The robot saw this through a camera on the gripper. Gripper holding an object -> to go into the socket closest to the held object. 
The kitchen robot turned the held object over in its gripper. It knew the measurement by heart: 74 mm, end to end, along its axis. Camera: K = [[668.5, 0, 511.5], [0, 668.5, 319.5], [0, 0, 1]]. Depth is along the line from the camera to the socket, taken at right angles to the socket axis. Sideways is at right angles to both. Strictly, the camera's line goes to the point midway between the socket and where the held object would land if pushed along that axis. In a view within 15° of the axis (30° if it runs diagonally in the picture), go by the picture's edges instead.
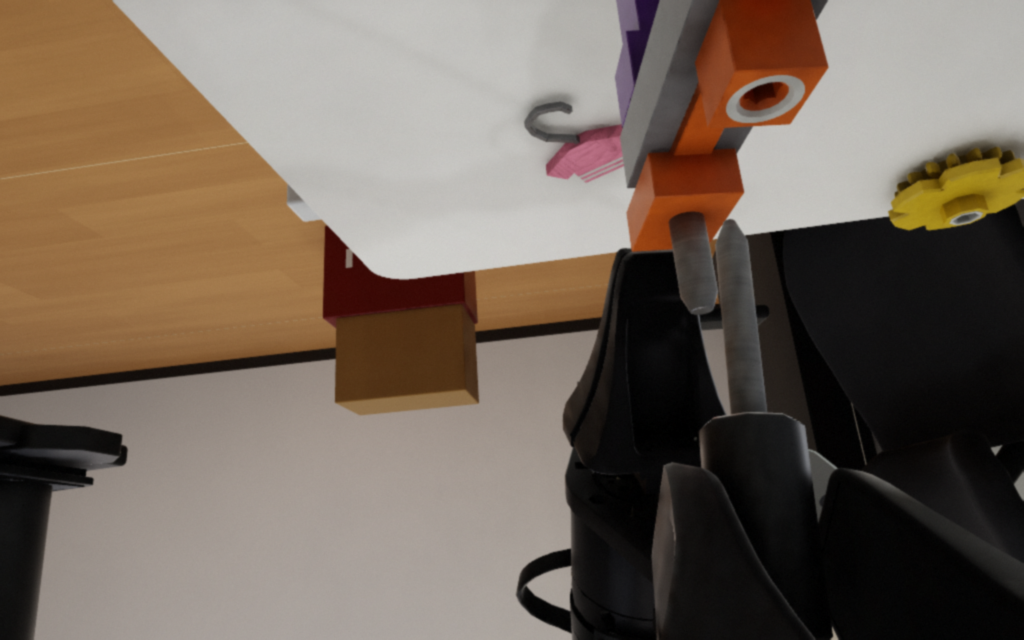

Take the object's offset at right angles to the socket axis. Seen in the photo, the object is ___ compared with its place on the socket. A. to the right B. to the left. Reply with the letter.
B

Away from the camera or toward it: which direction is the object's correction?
Toward the camera.

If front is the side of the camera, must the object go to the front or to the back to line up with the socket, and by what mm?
To the front, 0.7 mm.

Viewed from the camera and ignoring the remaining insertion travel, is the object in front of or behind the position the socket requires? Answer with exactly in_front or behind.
behind

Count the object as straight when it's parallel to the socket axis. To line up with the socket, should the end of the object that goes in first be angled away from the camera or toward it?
toward

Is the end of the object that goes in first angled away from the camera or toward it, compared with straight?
away

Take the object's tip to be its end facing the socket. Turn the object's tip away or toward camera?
toward

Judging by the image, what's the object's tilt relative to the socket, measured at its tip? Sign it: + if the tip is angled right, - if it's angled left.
4°

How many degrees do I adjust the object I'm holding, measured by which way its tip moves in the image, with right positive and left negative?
-4°
